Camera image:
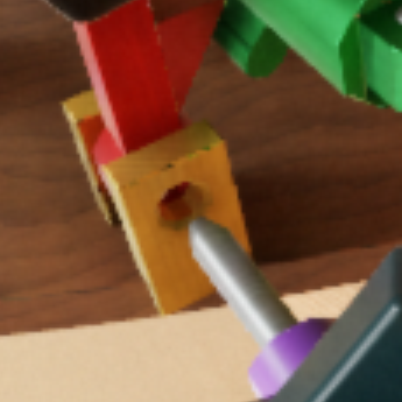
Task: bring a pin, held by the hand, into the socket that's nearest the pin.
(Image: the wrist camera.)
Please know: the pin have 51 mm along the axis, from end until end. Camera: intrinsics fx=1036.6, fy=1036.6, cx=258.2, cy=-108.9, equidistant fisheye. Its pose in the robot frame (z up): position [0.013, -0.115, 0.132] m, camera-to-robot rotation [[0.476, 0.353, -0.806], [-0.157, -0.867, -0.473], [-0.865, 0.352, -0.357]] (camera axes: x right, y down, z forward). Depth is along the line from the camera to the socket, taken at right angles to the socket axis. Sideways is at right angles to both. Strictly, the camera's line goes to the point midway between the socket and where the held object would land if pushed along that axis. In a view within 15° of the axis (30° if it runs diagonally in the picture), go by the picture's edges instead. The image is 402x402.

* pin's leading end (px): [197, 223]
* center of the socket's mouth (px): [183, 205]
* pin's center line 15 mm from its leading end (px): [252, 298]
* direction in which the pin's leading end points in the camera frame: [-0.51, -0.45, 0.73]
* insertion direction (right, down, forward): [-0.48, -0.35, 0.81]
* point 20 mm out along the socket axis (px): [252, 297]
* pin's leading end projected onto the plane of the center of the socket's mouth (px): [191, 215]
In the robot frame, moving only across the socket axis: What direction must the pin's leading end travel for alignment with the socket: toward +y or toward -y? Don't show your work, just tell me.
+y
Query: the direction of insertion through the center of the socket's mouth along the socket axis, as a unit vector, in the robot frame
[-1.00, 0.00, 0.00]
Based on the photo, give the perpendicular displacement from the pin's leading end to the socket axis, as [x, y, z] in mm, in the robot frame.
[0.0, 2.5, 0.7]
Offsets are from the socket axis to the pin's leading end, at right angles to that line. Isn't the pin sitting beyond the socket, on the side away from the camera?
Yes
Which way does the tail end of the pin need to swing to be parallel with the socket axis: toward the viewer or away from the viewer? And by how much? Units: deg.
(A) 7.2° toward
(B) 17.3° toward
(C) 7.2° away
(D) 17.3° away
A
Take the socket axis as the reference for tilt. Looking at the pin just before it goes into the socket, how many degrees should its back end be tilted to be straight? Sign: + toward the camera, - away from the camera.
+7.2°
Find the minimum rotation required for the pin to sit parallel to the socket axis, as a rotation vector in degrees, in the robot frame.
[0, -1, 7]
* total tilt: 7.2°
